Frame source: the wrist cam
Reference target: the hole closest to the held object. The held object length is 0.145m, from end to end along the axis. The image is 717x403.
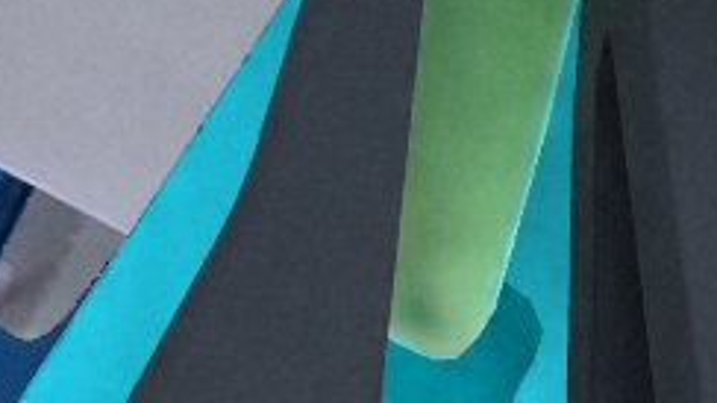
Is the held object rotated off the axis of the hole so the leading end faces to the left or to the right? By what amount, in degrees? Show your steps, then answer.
Leading end at [414, 307]
30 mm back along its center line: [446, 126]
If it were straight, that would be at [407, 208]
The difference has a component of 39.0 px to the right
At about 12.76 px/mm, that's 39.0 / 12.76 = 3.1 mm
Its back end leans asin(3.1 / 30) = 6° that way, so its leading end points to the left
=> Left, 6°

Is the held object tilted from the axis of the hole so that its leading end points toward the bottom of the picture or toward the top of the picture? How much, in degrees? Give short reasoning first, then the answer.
Leading end at [414, 307]
30 mm back along its center line: [446, 126]
If it were straight, that would be at [407, 208]
The difference has a component of 85.7 px toward the top of the picture
At about 12.37 px/mm, that's 85.7 / 12.37 = 6.9 mm
Its back end leans asin(6.9 / 30) = 13° that way, so its leading end points toward the bottom of the picture
=> Down, 13°

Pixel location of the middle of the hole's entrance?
[431, 330]

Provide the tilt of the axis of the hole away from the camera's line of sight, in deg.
14°

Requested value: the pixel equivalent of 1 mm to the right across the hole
10.8

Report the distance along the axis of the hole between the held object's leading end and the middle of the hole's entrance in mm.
Can't tell exactly from nearly end-on: probably 2 to 23 mm. A side view would help.

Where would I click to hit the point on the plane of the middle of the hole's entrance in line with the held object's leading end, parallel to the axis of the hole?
[415, 328]

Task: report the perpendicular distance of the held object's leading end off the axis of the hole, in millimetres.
1.5 mm
